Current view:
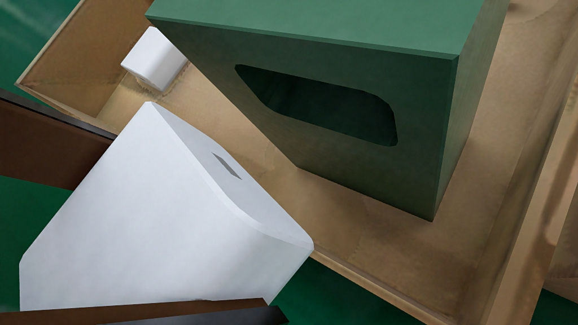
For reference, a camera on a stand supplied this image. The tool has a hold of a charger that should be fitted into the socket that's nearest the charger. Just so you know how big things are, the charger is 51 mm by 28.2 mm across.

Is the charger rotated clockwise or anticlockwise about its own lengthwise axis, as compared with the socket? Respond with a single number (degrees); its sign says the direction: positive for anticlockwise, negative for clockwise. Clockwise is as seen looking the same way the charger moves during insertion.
7

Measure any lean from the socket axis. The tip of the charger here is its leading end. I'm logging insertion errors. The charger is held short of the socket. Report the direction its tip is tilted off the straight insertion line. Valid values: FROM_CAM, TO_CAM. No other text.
TO_CAM

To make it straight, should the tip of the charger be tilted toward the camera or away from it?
The tip should be tilted 12° away from the camera.

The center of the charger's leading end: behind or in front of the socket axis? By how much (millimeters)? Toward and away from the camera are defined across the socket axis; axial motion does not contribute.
16 mm in front

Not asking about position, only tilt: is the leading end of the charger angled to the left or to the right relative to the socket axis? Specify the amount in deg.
10° right
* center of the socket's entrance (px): (312, 105)
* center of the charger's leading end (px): (226, 165)
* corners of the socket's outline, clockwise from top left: (226, 60), (391, 96), (399, 151), (268, 110)
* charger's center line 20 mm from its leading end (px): (172, 233)
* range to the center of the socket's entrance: 9.1 cm
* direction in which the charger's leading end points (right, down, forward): [0.63, -0.78, -0.01]
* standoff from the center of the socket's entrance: 30 mm
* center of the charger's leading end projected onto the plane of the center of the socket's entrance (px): (286, 61)
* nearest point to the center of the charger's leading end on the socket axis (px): (266, 191)
